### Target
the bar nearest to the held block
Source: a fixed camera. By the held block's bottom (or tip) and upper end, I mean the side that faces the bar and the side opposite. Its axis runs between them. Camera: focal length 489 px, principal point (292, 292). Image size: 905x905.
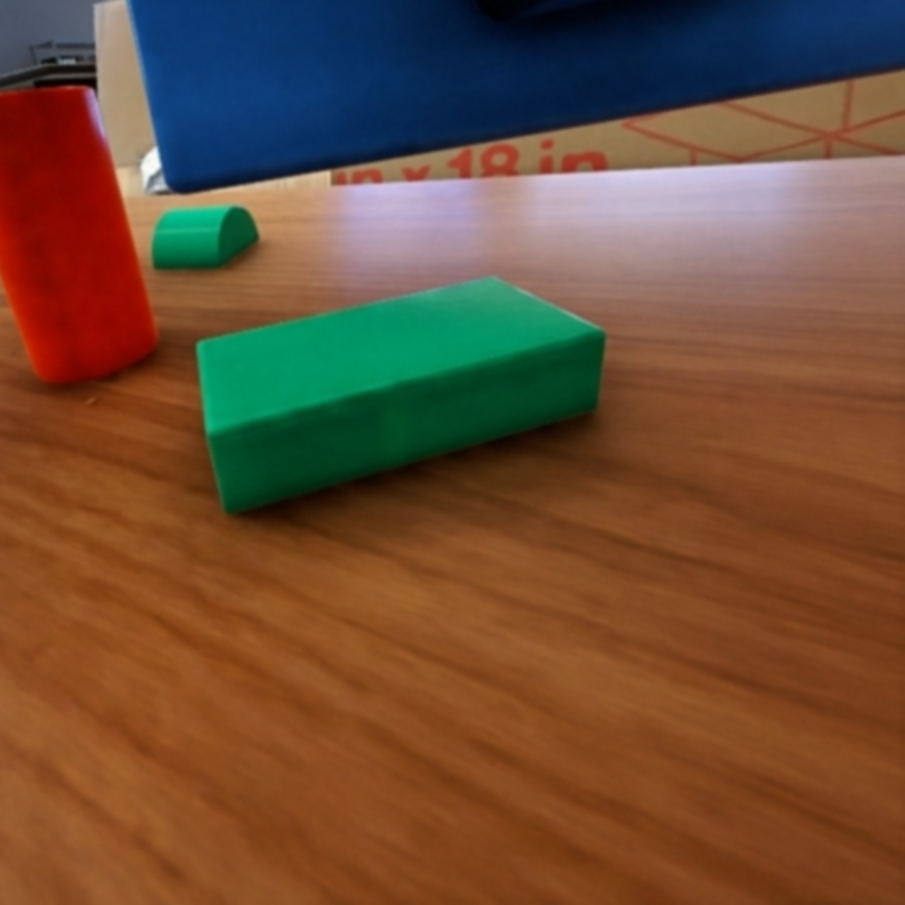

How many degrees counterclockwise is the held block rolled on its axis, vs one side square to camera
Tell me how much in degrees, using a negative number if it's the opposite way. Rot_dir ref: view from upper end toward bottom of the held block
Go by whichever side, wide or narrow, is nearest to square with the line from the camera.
+35

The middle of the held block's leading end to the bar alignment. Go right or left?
left

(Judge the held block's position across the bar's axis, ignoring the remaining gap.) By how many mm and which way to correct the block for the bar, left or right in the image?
13.2 mm left

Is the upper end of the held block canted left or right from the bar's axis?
left

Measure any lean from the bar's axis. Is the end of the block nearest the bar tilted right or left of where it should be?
right

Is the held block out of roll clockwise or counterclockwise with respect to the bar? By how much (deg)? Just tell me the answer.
1 deg counterclockwise

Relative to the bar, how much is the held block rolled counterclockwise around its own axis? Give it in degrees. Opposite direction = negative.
+1

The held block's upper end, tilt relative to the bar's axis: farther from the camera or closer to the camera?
farther

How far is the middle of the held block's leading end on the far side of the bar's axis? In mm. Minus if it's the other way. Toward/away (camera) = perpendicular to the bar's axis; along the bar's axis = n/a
-22.2

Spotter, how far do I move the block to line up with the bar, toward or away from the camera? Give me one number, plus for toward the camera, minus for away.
-22.2 mm
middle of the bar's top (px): (381, 335)
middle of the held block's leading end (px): (488, 138)
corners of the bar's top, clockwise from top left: (193, 340), (493, 273), (612, 330), (203, 434)
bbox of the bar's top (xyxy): [193, 273, 612, 434]
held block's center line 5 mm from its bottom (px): (485, 81)
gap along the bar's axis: 31.9 mm
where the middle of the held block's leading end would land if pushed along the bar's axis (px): (485, 421)
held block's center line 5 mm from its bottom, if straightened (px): (488, 80)
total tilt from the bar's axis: 6 deg
